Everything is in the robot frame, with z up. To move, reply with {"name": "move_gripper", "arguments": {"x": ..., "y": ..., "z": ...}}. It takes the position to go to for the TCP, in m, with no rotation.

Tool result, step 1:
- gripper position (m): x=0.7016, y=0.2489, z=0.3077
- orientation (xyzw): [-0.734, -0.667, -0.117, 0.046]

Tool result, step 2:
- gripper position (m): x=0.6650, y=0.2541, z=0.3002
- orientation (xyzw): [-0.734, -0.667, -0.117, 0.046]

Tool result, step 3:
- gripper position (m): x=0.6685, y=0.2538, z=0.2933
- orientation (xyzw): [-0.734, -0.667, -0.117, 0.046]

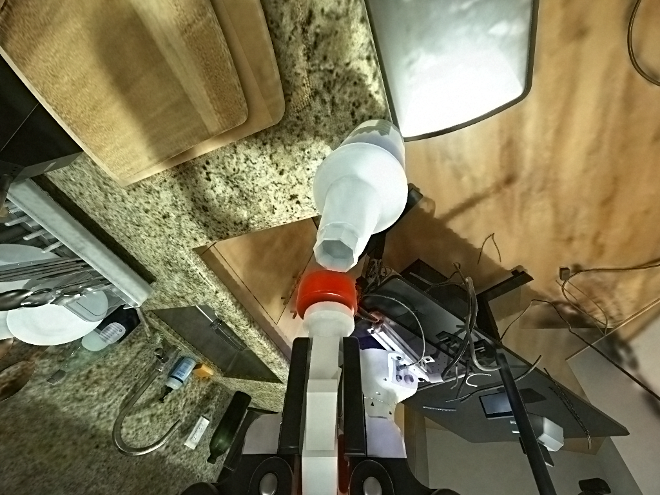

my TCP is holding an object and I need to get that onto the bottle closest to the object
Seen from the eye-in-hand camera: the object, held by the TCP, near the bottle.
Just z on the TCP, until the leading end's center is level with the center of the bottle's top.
{"name": "move_gripper", "arguments": {"x": 0.6685, "y": 0.2538, "z": 0.2777}}
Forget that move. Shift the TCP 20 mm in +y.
{"name": "move_gripper", "arguments": {"x": 0.6685, "y": 0.2738, "z": 0.2933}}
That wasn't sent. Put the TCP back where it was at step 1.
{"name": "move_gripper", "arguments": {"x": 0.7016, "y": 0.2489, "z": 0.3077}}
